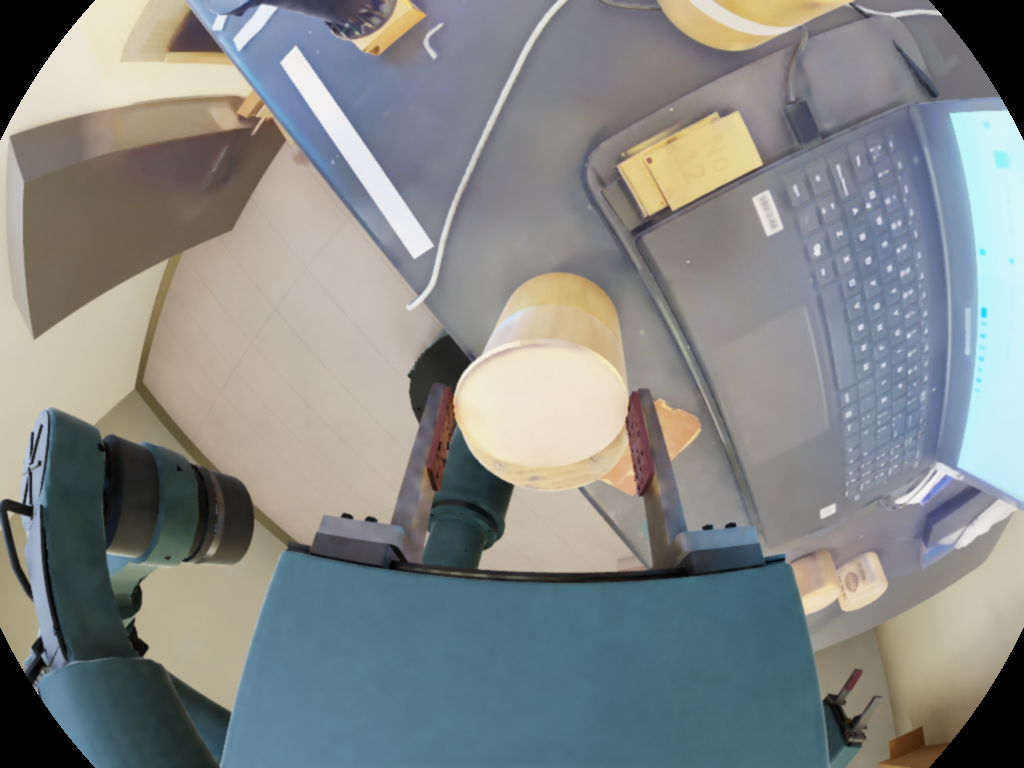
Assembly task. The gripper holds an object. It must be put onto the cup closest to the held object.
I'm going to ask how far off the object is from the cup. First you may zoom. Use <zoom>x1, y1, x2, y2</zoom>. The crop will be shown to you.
<zoom>320, 210, 750, 640</zoom>
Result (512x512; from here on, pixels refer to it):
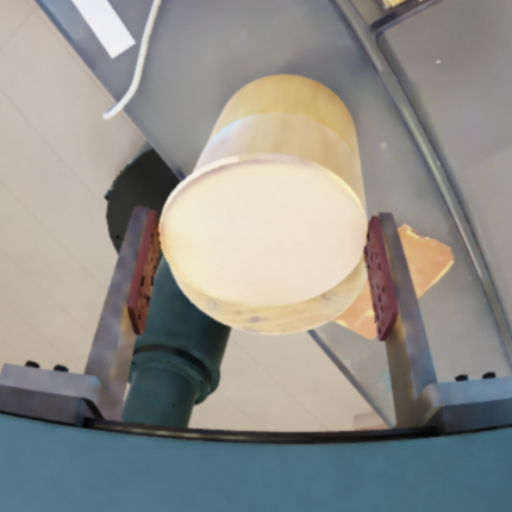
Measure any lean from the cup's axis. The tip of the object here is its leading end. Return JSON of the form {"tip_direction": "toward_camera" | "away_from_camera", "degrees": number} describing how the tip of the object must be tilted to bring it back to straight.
{"tip_direction": "away_from_camera", "degrees": 6.4}
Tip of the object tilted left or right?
Left
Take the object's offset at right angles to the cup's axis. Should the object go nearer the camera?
No
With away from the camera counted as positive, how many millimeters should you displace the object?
24.9 mm
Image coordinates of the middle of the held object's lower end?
[263, 238]
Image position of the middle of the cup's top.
[264, 274]
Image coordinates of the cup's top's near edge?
[278, 197]
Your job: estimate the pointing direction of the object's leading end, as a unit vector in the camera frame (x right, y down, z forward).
[0.05, -0.65, 0.75]
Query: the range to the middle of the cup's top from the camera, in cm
18.6 cm
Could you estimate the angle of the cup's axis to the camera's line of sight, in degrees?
42.3°
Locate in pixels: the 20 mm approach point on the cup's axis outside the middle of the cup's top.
[257, 310]
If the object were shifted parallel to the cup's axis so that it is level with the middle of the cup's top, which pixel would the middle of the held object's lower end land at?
[265, 223]
